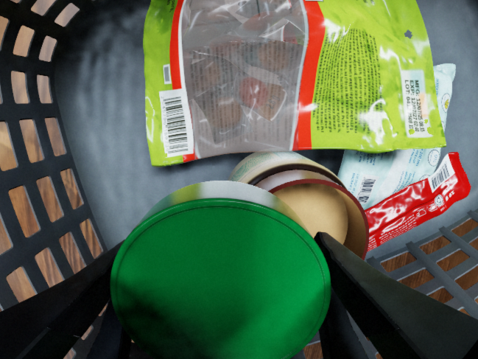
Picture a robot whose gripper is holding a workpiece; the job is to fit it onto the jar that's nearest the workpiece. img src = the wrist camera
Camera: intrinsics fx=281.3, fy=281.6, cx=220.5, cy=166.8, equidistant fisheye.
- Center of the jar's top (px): [303, 250]
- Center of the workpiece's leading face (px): [221, 273]
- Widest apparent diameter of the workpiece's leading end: 184 px
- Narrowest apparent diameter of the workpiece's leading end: 160 px
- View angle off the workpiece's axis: 30 deg
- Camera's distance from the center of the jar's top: 11.5 cm
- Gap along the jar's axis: 14 mm
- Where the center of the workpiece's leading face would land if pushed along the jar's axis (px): [221, 255]
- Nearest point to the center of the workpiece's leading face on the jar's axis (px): [313, 267]
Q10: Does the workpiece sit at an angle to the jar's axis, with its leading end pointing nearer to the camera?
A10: No
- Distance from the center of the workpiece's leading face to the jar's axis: 33 mm
